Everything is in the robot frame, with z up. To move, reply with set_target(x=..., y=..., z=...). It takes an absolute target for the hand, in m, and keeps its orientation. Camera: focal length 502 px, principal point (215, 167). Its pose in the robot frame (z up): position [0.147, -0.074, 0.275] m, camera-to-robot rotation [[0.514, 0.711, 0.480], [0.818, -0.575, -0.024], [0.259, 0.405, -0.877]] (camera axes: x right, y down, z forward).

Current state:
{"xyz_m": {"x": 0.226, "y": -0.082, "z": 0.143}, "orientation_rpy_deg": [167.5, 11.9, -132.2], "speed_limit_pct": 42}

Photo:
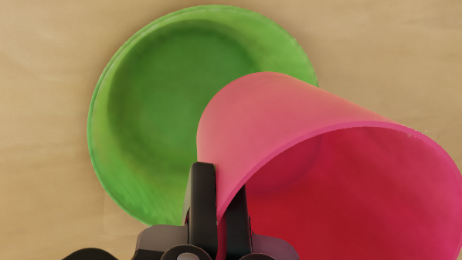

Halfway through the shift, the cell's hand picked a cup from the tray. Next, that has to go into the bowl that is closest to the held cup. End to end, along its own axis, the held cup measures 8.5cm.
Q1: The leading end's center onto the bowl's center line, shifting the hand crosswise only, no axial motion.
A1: set_target(x=0.228, y=-0.098, z=0.143)
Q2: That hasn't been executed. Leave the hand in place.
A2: set_target(x=0.226, y=-0.082, z=0.143)
